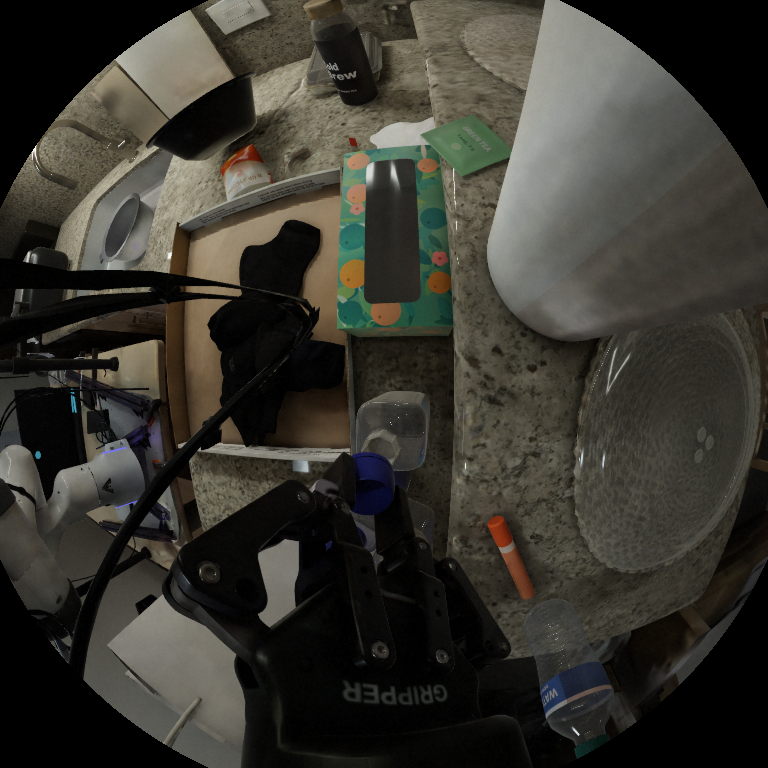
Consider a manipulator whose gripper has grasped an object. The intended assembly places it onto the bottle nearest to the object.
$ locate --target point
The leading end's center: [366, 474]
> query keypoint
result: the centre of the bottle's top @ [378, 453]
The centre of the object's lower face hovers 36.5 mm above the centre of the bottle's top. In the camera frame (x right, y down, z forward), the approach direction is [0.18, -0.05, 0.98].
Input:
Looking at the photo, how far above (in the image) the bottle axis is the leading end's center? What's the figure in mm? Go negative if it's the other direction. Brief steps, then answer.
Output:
Leading end at [366, 474], bottle at [378, 453]
Gap along the axis ≈ 36.5 mm
Pushed straight on, it lands at [378, 455]
Its miss has a component of 2.9 px down in the image
Scale that way ≈ 1.37 px/mm
Offset = 2.9 / 1.37 = 2.1 mm
Answer: -2.1

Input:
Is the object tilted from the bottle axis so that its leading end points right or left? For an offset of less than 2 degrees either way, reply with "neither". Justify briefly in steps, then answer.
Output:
Leading end at [366, 474]
20 mm back along its center line: [367, 496]
If it were straight, that would be at [357, 487]
The difference has a component of 9.9 px right
At about 1.9 px/mm, that's 9.9 / 1.9 = 5.2 mm
Its tail end leans asin(5.2 / 20) = 15° that way, so its leading end points left
Answer: left

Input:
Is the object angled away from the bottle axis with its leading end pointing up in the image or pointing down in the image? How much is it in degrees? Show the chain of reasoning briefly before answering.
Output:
Leading end at [366, 474]
20 mm back along its center line: [367, 496]
If it were straight, that would be at [357, 487]
The difference has a component of 9.4 px down in the image
At about 1.74 px/mm, that's 9.4 / 1.74 = 5.4 mm
Its tail end leans asin(5.4 / 20) = 16° that way, so its leading end points up in the image
Answer: 16 degrees up
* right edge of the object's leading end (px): [393, 471]
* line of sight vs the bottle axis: 20 degrees
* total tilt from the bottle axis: 22 degrees
